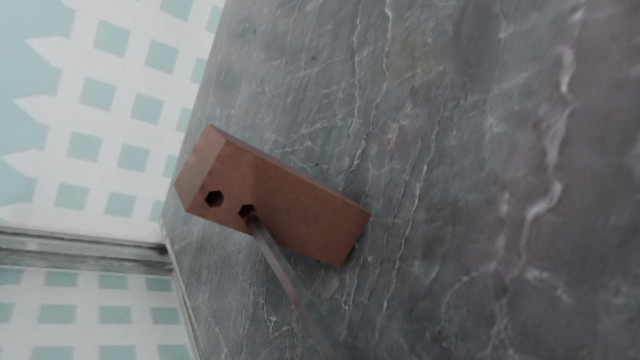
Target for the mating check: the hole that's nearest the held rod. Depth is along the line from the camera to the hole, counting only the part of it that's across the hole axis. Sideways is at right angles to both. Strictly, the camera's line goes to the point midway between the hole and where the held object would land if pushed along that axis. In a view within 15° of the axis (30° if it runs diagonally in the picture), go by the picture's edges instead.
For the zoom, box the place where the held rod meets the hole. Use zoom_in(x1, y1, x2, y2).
zoom_in(210, 170, 310, 270)
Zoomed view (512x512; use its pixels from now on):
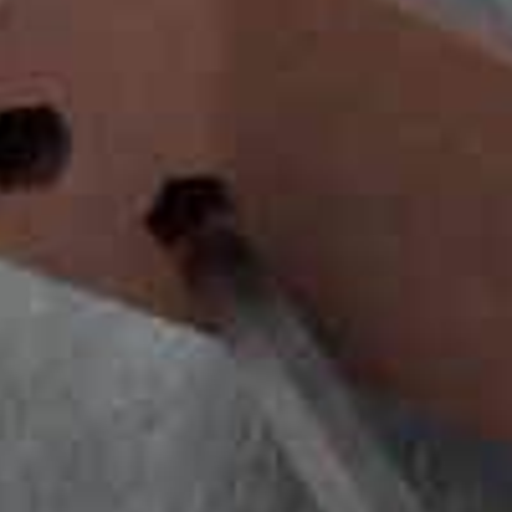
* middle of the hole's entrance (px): [192, 216]
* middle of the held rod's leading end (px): [217, 261]
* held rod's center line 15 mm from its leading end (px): [303, 399]
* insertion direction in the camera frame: [-0.46, -0.33, 0.82]
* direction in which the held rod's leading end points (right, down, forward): [-0.47, -0.46, 0.76]
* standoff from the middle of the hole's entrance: 2.5 mm
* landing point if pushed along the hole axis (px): [204, 245]
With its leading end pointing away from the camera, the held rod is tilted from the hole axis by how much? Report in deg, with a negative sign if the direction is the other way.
-7
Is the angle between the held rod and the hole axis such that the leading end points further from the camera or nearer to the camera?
nearer
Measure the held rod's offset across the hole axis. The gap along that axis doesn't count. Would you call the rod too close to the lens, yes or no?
No
